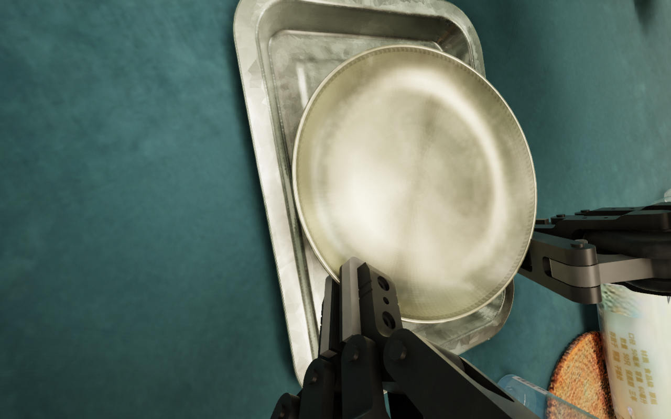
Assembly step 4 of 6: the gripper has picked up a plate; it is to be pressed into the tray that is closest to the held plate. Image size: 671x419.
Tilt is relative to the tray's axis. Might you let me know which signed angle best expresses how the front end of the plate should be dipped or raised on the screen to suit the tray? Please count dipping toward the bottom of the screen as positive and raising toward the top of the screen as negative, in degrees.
-5.8°
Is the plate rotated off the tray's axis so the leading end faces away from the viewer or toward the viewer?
away
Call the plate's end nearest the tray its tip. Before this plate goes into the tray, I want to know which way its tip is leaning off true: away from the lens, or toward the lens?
Away from the lens
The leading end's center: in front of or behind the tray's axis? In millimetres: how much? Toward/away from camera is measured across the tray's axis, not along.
in front, 18 mm
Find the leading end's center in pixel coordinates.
(415, 183)
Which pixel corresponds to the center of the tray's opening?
(402, 185)
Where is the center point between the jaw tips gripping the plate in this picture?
(356, 287)
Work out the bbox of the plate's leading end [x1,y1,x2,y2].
[322, 92, 491, 281]
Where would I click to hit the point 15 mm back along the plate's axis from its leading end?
(432, 177)
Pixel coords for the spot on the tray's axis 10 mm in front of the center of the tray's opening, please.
(412, 183)
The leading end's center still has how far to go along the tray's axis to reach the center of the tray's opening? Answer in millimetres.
34 mm
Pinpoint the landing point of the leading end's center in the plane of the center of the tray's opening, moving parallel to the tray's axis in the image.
(380, 189)
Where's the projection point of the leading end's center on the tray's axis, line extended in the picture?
(440, 179)
